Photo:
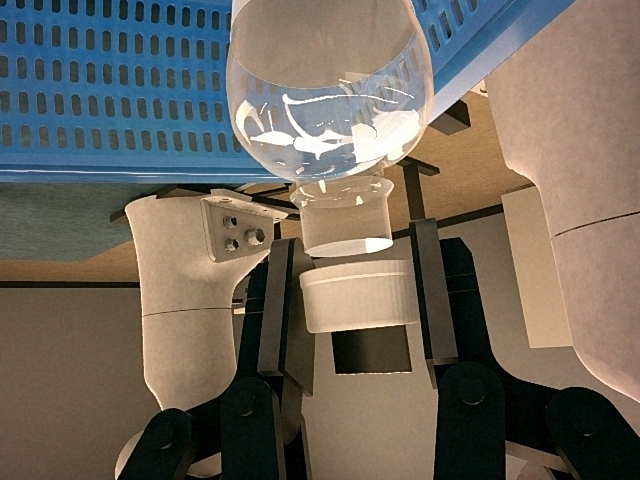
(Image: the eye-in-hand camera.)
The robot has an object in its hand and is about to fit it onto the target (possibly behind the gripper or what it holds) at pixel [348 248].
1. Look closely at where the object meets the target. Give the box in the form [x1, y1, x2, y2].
[230, 170, 420, 360]
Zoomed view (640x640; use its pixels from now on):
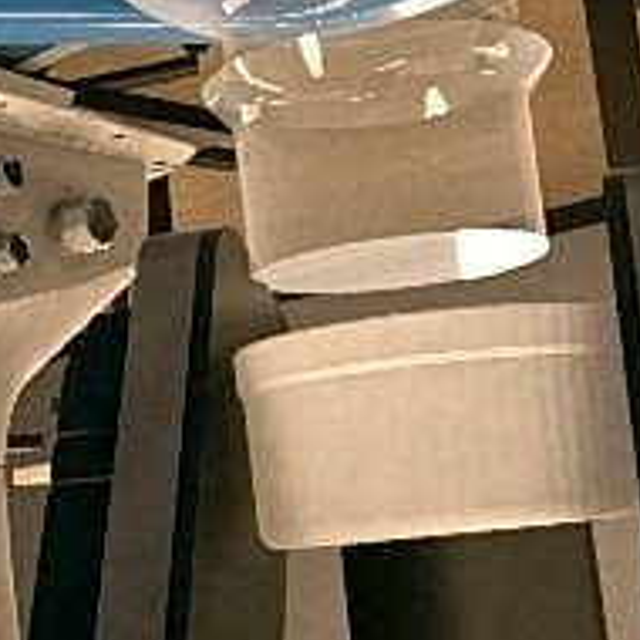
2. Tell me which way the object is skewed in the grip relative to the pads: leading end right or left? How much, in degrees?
left, 0.5°
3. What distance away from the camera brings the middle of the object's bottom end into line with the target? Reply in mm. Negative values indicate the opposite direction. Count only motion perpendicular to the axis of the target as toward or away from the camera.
7.8
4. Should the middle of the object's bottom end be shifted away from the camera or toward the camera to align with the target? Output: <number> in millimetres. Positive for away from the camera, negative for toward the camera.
7.8
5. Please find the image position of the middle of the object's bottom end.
[428, 337]
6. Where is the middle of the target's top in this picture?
[398, 264]
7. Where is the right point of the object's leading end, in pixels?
[626, 315]
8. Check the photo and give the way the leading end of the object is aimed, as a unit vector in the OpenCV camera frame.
[-0.10, -0.98, 0.19]
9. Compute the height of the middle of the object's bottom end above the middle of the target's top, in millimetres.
7.3 mm
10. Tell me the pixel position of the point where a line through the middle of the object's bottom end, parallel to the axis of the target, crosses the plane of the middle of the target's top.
[417, 245]
